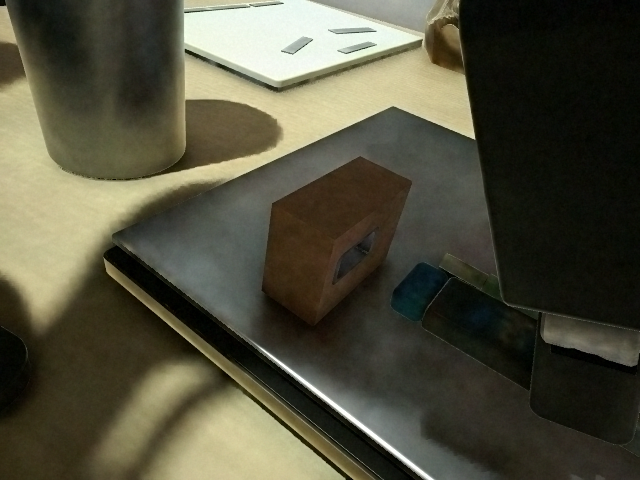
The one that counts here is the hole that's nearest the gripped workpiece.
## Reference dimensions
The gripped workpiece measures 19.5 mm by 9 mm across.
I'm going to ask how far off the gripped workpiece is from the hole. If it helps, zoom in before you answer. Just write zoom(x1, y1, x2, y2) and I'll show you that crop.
zoom(280, 160, 570, 450)
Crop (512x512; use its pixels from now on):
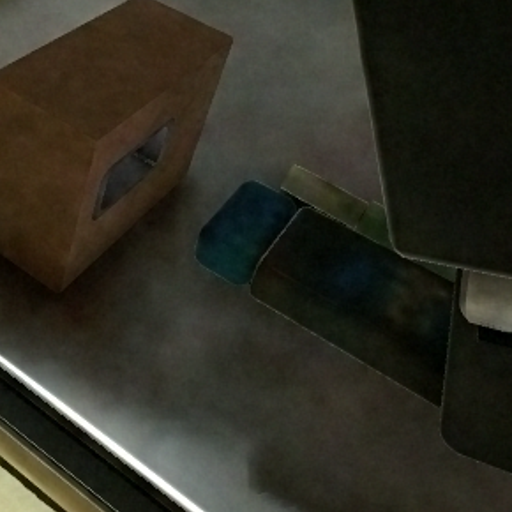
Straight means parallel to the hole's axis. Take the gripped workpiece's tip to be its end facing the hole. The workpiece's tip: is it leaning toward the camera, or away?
away
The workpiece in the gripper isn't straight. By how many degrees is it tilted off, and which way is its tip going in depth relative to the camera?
1.8°, tip away from the camera
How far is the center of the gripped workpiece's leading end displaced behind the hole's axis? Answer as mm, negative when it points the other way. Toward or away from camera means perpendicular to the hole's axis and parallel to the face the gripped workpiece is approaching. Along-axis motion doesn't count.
0
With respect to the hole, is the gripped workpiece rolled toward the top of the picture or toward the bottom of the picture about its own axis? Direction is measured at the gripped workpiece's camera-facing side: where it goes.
Down
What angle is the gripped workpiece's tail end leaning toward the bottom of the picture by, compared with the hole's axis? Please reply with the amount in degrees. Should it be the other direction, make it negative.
-1.3
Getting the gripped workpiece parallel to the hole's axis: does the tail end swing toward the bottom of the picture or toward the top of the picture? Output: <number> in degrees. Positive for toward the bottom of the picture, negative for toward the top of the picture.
1.3
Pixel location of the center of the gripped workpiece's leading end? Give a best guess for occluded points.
(218, 215)
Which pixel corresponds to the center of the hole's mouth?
(135, 167)
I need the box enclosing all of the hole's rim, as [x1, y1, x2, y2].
[98, 123, 169, 214]
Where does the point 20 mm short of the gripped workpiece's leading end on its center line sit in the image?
(322, 273)
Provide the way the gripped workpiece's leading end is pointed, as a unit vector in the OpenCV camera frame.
[-0.79, -0.45, 0.41]
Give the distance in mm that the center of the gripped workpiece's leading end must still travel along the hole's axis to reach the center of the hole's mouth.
18 mm
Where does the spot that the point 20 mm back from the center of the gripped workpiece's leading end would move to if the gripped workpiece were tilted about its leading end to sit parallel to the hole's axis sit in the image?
(321, 276)
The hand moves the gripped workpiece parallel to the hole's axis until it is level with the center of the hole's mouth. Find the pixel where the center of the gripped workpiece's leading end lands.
(135, 167)
